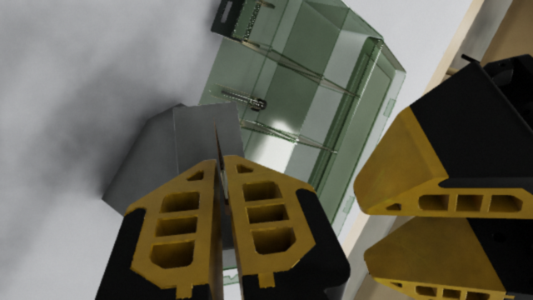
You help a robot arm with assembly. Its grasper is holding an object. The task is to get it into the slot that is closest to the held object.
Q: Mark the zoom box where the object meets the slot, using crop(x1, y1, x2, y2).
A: crop(100, 0, 360, 260)
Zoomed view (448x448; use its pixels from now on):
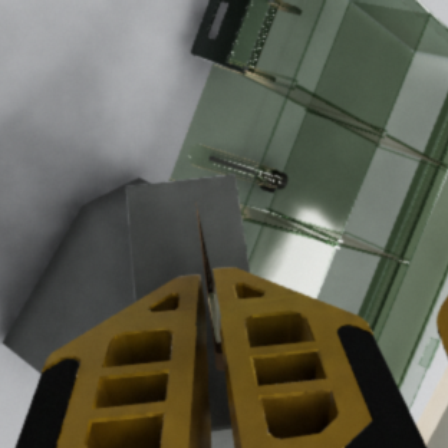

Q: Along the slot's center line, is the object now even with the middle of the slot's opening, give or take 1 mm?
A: No
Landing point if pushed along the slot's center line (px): [210, 279]
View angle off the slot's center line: 26°
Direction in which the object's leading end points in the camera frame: [-0.07, 0.24, 0.97]

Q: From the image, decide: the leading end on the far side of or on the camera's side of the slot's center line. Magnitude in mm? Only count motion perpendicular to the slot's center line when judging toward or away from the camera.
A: 0 mm
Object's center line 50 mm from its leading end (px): [200, 205]
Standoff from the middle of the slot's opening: 8 mm

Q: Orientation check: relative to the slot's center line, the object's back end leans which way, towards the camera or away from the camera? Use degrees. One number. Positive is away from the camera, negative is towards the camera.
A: -14

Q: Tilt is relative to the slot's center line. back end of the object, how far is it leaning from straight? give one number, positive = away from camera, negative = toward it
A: -14°
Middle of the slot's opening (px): [212, 279]
